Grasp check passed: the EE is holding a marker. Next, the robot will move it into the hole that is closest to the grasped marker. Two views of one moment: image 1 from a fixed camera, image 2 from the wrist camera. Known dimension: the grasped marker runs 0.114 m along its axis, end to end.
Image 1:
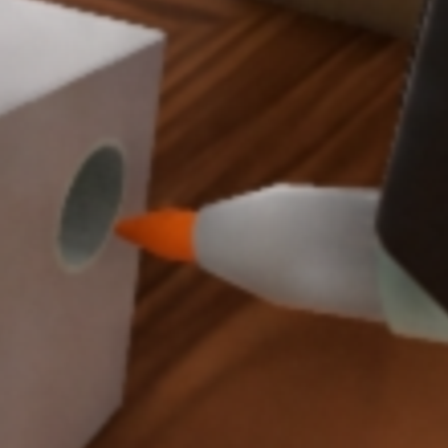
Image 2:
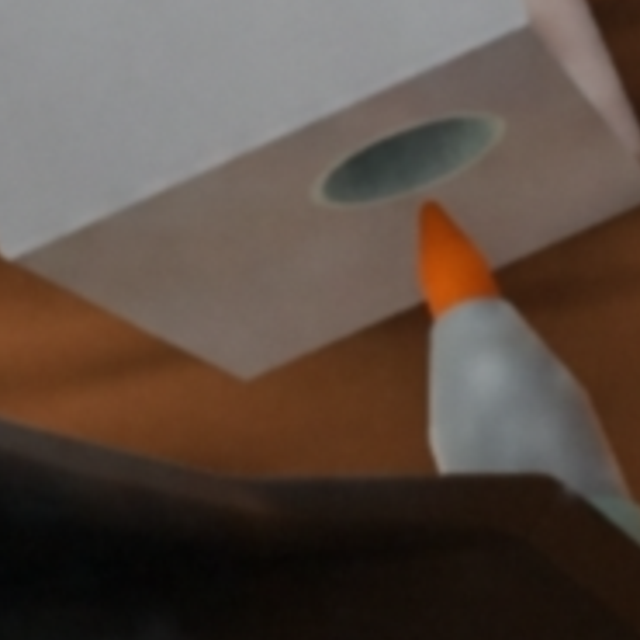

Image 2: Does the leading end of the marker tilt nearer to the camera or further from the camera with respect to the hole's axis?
Further
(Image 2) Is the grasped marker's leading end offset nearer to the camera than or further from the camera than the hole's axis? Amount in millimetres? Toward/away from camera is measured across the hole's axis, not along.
Further, 1.5 mm
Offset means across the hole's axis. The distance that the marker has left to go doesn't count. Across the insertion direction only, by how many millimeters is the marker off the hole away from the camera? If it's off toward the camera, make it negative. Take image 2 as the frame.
+1.5 mm
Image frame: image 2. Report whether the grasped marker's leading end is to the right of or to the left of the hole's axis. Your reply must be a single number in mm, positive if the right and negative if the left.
0.2
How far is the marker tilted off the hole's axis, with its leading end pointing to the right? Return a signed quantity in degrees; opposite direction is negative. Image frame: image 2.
0.8
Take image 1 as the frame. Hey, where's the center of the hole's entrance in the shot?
(93, 205)
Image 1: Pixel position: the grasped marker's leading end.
(113, 228)
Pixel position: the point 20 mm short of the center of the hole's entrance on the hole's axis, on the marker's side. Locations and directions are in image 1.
(292, 278)
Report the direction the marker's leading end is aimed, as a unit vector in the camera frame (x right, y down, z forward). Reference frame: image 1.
[-0.88, 0.00, 0.48]
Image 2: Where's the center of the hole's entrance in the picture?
(408, 160)
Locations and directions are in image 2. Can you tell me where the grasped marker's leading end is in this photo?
(426, 200)
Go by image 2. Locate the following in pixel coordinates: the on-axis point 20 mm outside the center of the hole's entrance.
(521, 453)
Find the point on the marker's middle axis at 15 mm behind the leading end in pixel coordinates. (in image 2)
(500, 399)
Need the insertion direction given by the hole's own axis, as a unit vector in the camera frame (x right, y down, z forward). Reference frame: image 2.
[-0.35, -0.84, 0.41]
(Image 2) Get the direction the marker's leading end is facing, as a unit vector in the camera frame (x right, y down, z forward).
[-0.30, -0.72, 0.62]
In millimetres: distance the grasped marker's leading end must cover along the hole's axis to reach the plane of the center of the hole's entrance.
2.4 mm
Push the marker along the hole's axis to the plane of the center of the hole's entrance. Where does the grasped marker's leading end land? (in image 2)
(413, 166)
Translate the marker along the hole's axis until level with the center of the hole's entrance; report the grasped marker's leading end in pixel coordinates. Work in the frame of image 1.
(91, 219)
